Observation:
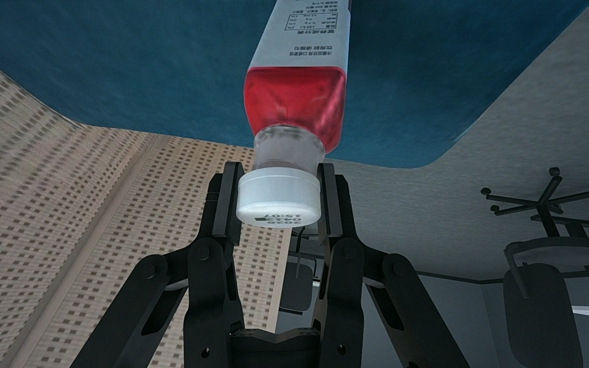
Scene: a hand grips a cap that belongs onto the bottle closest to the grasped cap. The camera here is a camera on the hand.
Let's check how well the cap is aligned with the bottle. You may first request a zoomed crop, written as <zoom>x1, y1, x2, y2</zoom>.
<zoom>230, 120, 360, 250</zoom>
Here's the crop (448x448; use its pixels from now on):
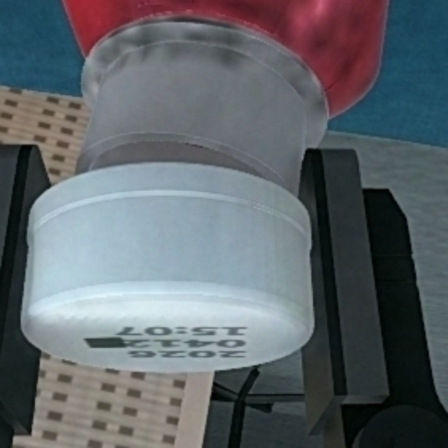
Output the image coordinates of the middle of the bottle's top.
[184, 198]
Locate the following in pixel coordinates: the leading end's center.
[171, 228]
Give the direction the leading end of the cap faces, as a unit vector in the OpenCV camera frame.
[-0.01, -0.91, 0.42]
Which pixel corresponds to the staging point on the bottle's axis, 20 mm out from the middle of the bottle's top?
[158, 322]
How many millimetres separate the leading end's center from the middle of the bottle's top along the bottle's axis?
6.2 mm
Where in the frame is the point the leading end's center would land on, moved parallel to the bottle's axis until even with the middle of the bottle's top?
[179, 192]
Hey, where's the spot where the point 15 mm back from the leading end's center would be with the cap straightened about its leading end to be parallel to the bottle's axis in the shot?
[150, 324]
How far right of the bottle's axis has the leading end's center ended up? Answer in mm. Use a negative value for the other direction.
-1.0
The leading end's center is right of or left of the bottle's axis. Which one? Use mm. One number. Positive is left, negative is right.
1.0
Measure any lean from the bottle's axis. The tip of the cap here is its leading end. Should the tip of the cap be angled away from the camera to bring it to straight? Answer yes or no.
yes
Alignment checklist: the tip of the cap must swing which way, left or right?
right
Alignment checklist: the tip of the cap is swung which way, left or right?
left
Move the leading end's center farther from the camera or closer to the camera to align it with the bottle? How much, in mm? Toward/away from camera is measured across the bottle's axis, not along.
farther, 1.6 mm
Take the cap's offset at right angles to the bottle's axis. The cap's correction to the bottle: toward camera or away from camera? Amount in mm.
Away from camera, 1.6 mm.
